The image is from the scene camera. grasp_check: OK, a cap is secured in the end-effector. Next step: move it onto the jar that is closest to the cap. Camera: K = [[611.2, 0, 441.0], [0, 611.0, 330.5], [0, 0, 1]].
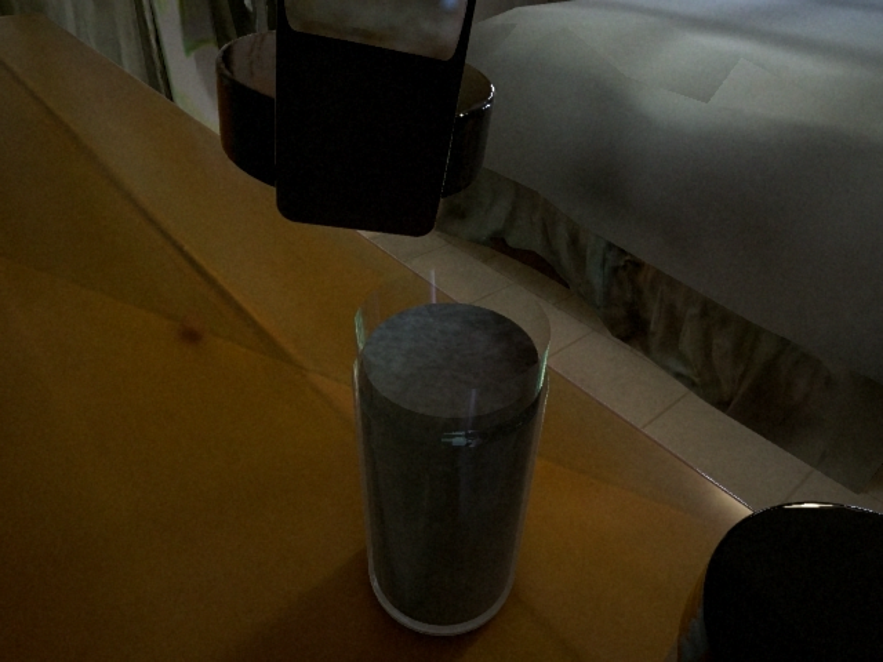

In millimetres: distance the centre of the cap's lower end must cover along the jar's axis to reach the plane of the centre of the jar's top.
41.9 mm

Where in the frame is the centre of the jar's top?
[451, 353]

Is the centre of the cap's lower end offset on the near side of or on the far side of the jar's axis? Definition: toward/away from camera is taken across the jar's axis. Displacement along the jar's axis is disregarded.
far side

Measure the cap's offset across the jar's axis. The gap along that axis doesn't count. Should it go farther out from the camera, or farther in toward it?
Farther in toward the camera, 7.2 mm.

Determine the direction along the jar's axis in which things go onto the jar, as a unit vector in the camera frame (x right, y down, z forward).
[-0.02, 0.78, 0.62]

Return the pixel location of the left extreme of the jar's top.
[362, 355]

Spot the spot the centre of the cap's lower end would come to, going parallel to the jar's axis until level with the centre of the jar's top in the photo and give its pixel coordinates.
[368, 333]

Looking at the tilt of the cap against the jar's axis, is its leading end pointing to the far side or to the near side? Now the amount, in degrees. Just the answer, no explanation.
1° to the far side

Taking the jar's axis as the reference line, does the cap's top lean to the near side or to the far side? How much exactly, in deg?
1° to the near side

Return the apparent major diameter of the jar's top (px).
175

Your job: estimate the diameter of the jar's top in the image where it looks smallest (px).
114

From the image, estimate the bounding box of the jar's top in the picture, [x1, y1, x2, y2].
[363, 302, 538, 416]

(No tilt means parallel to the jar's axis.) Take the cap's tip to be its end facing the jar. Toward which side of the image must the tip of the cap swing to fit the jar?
Right

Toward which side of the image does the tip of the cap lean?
Left

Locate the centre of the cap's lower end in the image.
[356, 144]

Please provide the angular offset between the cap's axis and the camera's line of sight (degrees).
67

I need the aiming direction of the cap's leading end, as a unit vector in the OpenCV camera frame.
[-0.15, 0.77, 0.62]

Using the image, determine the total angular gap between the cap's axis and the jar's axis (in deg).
7
